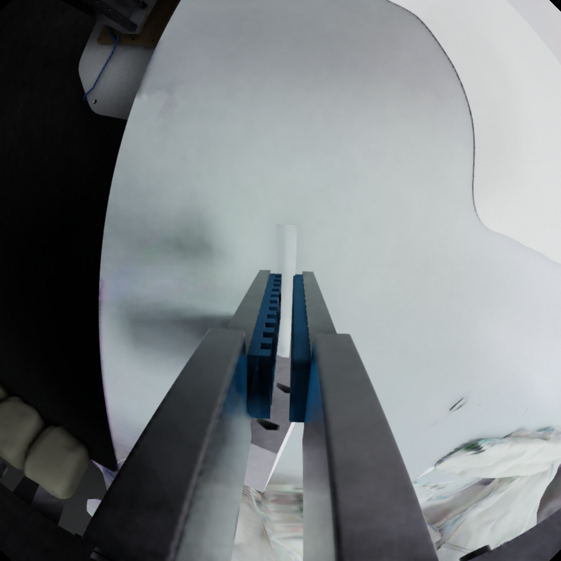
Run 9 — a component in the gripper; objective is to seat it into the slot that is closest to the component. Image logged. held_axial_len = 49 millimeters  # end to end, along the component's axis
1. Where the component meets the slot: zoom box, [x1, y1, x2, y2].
[210, 290, 360, 440]
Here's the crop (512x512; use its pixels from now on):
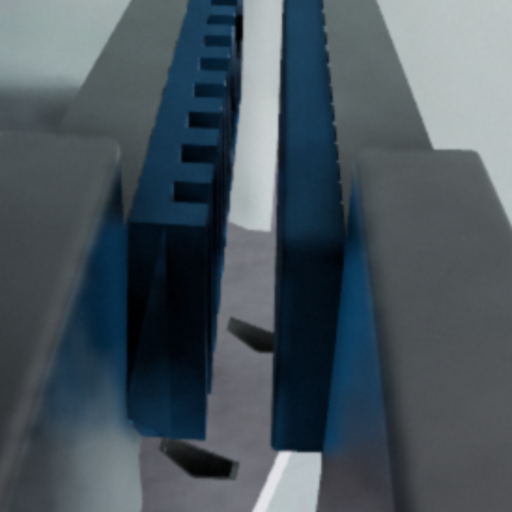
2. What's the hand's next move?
Tilt the component's tail end 10° right and 4° towards the camera, pivoting on its leading end. Shift the component 4.4 mm right and 1.4 mm towards the camera. Then slide it straight in.
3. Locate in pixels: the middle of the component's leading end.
(249, 226)
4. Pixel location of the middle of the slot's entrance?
(259, 340)
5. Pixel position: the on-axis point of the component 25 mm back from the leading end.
(254, 16)
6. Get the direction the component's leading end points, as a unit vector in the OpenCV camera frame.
[-0.02, 0.94, 0.33]
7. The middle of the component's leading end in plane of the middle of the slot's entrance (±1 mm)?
no
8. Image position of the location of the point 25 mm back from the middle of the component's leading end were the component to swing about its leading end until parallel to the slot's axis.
(293, 29)
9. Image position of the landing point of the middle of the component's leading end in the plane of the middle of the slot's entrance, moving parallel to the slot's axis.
(226, 323)
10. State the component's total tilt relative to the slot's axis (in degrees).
10°
